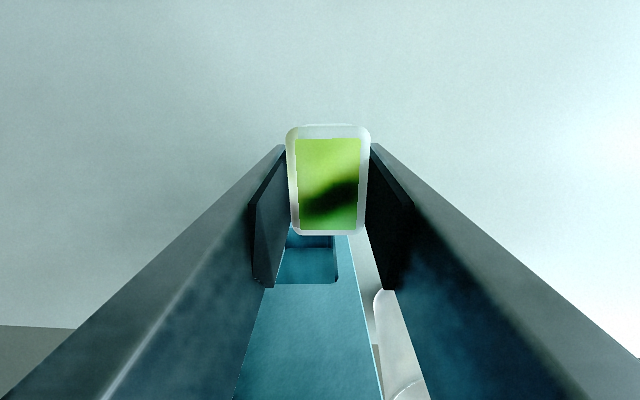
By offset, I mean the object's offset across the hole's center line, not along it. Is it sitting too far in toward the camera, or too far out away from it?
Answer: Too far out away from it
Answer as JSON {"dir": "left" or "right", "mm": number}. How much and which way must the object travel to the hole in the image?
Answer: {"dir": "left", "mm": 14.0}
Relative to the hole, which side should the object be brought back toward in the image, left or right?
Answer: Left
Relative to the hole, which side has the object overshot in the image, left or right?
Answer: Right
